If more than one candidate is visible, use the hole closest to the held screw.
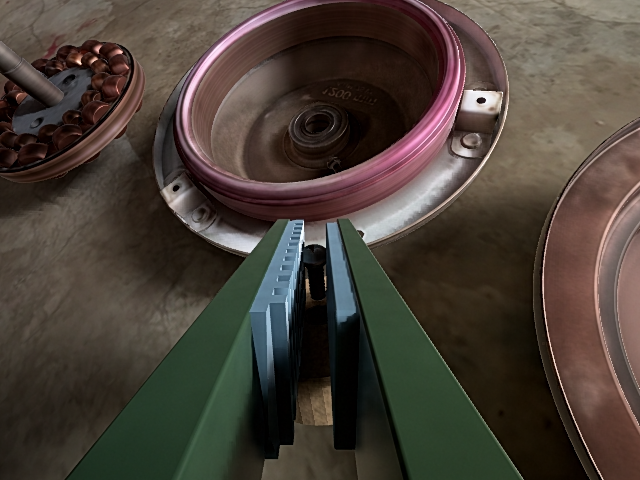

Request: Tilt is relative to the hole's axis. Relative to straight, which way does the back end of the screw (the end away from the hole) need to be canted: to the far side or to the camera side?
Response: Far side
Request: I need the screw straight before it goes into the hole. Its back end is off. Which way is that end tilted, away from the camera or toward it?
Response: Toward the camera.
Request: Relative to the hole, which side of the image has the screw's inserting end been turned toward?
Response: Left
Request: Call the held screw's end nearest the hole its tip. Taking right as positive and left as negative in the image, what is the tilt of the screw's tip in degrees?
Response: -2°
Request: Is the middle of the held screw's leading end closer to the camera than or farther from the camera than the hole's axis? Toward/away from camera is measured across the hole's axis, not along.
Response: Farther
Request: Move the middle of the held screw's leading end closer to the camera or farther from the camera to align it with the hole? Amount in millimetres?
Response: 4.7 mm closer
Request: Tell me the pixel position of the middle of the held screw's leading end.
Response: [318, 296]
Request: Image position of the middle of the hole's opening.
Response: [319, 314]
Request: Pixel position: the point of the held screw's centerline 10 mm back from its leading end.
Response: [315, 267]
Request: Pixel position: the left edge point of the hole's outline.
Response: [306, 316]
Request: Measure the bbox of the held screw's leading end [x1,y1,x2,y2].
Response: [310, 291, 326, 301]
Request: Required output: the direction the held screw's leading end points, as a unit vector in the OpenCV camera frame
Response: [0.09, 0.90, 0.44]
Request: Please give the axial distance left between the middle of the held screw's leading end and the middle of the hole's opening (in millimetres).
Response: 2.8
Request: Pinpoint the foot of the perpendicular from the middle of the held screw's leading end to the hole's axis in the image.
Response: [318, 306]
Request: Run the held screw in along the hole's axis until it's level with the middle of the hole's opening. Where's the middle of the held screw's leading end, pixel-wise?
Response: [319, 304]
